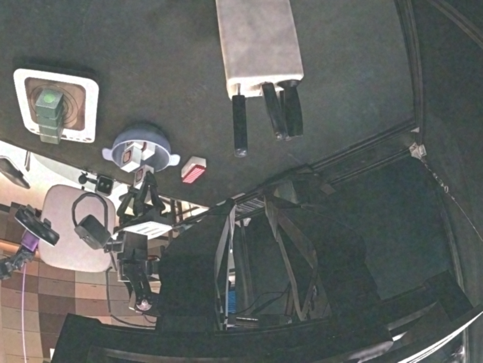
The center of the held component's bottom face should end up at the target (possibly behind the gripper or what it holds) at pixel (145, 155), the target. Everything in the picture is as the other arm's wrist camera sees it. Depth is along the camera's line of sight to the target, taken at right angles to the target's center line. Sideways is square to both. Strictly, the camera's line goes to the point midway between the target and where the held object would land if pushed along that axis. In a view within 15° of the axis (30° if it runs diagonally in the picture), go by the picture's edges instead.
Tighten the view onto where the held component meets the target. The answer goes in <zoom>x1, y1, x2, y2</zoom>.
<zoom>110, 120, 210, 220</zoom>
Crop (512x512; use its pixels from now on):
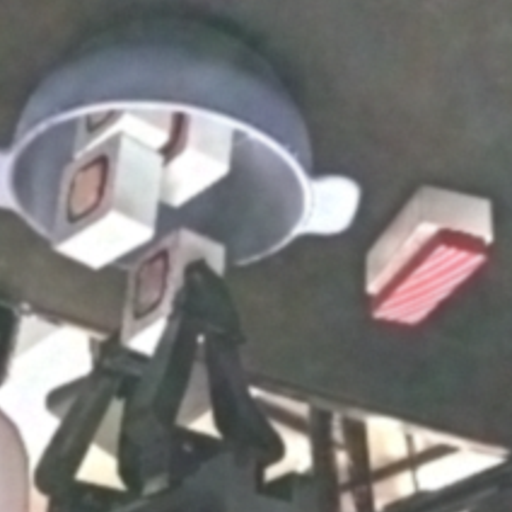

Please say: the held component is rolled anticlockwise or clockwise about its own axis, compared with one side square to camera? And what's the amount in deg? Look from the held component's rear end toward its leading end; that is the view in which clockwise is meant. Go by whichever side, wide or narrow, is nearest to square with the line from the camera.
clockwise, 30°

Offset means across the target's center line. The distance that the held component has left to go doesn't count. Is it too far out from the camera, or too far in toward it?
Too far out from the camera, 9.8 mm.

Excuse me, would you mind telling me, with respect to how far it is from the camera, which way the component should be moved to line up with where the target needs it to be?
Nearer the camera

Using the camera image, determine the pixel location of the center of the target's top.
(179, 181)

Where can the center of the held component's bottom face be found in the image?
(177, 251)

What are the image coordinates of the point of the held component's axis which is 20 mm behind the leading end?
(172, 297)

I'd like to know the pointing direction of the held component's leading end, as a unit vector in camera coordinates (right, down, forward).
[-0.11, -0.89, 0.44]

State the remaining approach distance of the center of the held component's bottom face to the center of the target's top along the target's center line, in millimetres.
25.4 mm

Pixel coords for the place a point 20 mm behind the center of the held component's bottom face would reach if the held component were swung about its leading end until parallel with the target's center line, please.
(173, 297)

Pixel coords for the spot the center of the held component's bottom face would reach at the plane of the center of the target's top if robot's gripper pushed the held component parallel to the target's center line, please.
(182, 195)
